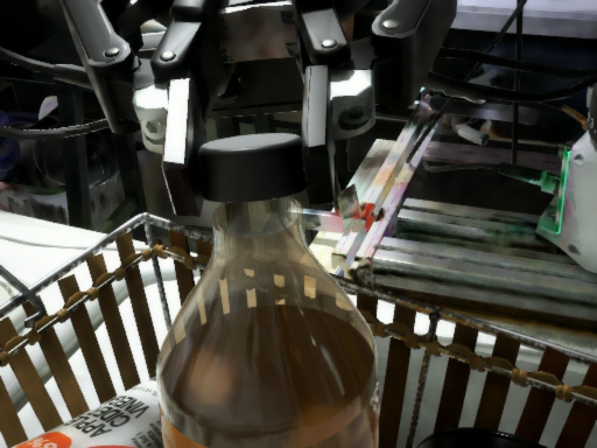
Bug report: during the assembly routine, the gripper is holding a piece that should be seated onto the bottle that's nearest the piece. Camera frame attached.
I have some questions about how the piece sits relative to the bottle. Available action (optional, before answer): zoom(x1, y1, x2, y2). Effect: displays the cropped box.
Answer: zoom(160, 120, 310, 270)
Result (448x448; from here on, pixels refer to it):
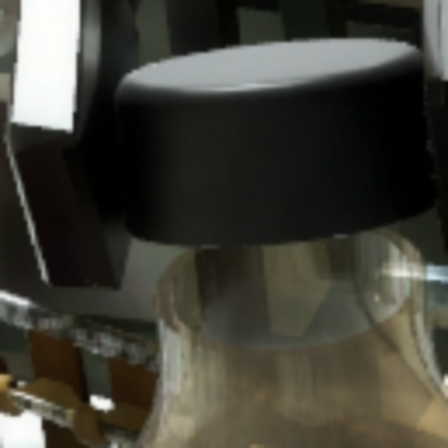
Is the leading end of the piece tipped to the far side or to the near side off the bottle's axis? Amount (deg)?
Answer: near side, 18°
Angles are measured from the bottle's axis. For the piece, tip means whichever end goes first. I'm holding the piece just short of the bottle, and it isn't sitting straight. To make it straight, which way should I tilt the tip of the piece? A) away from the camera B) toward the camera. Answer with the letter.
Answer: A
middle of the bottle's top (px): (292, 283)
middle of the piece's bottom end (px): (284, 212)
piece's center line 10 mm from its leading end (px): (273, 105)
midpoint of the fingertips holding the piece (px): (270, 212)
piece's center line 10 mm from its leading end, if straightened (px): (275, 116)
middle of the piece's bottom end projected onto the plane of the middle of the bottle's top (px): (290, 280)
